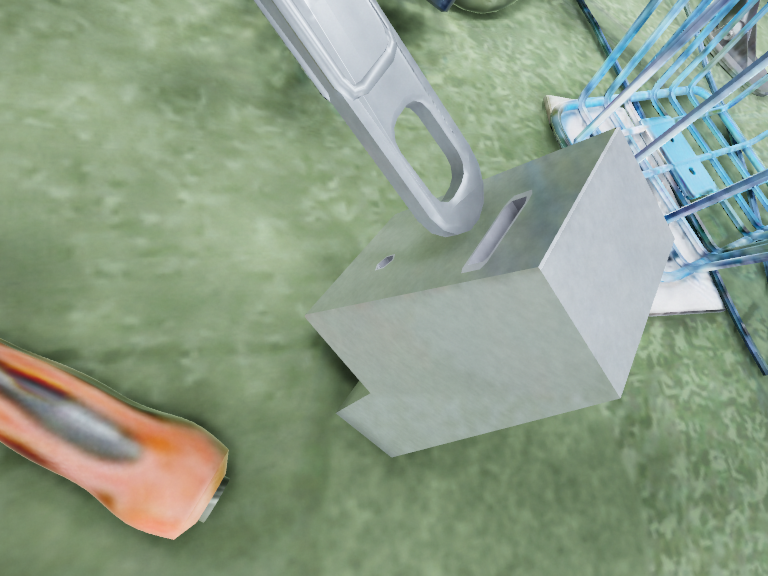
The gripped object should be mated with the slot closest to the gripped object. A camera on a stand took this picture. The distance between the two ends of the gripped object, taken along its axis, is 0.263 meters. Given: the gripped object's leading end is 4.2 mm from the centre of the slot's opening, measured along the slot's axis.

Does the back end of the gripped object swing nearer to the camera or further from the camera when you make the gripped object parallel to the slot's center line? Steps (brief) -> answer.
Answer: If it were straight, the gripped object would be seen about 71° from end-on
It's seen about 63° from end-on
Its back end leans 71 - 63 = 8° nearer to the camera, so its leading end points further from the camera
Final answer: Further
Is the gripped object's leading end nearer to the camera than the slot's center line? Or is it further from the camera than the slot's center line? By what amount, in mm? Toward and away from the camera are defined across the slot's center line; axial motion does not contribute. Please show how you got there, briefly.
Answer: Leading end at (472, 221), slot at (498, 229)
Gap along the axis ≈ 4.2 mm
Pushed straight in, it lands at (481, 235)
Its miss has a component of 3.5 px further from the camera
Scale that way ≈ 1.56 px/mm
Offset = 3.5 / 1.56 = 2.2 mm
Final answer: Further, 2.2 mm
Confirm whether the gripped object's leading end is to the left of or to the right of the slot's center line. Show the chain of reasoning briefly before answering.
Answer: Leading end at (472, 221), slot at (498, 229)
Gap along the axis ≈ 4.2 mm
Pushed straight in, it lands at (481, 235)
Its miss has a component of 18.0 px to the left
Scale that way ≈ 4.4 px/mm
Offset = 18.0 / 4.4 = 4.1 mm
Final answer: Left
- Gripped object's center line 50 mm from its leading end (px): (339, 27)
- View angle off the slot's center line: 68°
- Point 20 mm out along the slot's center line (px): (452, 156)
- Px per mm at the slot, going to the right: 4.5
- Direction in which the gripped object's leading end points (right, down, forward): [0.58, 0.67, 0.46]
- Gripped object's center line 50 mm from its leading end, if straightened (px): (343, 25)
